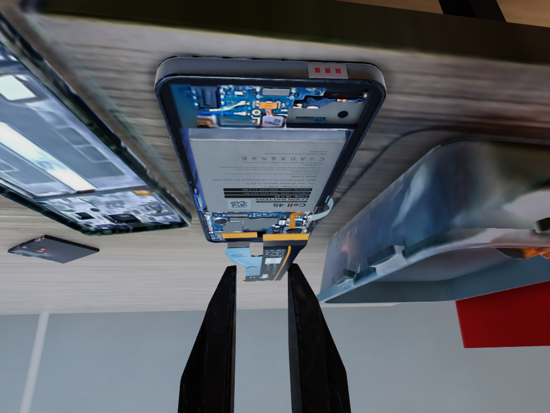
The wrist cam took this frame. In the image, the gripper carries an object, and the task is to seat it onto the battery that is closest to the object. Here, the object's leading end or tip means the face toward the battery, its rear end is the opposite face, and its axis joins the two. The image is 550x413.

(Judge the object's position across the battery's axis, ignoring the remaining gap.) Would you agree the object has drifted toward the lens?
Yes

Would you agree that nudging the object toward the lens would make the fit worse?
Yes

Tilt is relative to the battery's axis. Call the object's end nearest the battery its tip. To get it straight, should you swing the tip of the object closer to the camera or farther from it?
farther

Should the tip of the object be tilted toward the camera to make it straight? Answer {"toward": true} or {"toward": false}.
{"toward": false}
